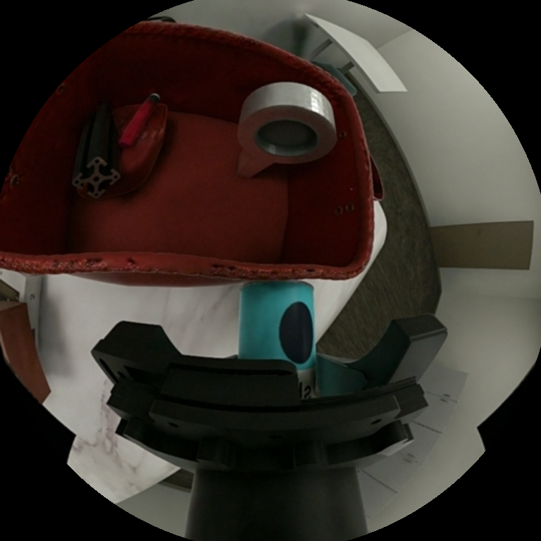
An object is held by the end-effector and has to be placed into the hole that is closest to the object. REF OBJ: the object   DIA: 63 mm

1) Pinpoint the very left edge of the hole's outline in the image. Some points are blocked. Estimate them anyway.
(256, 139)

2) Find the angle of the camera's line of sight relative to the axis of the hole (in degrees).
51

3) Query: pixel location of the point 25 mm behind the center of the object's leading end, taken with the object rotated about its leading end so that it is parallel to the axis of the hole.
(275, 318)

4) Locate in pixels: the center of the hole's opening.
(286, 140)

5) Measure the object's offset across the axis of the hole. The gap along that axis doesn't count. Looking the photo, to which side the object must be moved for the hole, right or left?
Right

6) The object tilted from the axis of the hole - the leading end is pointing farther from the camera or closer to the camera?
Farther

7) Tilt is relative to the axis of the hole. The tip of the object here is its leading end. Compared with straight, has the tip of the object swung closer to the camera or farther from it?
farther

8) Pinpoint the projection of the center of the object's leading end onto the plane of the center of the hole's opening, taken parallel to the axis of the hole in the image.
(283, 135)

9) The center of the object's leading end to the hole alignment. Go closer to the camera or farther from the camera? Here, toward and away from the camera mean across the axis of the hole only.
Farther

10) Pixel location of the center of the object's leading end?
(276, 289)

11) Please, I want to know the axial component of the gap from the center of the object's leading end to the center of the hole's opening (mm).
154.8

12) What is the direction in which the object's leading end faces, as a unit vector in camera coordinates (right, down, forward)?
[0.01, -0.94, 0.35]

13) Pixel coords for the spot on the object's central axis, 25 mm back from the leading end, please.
(276, 318)

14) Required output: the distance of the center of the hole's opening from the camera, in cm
22.1 cm
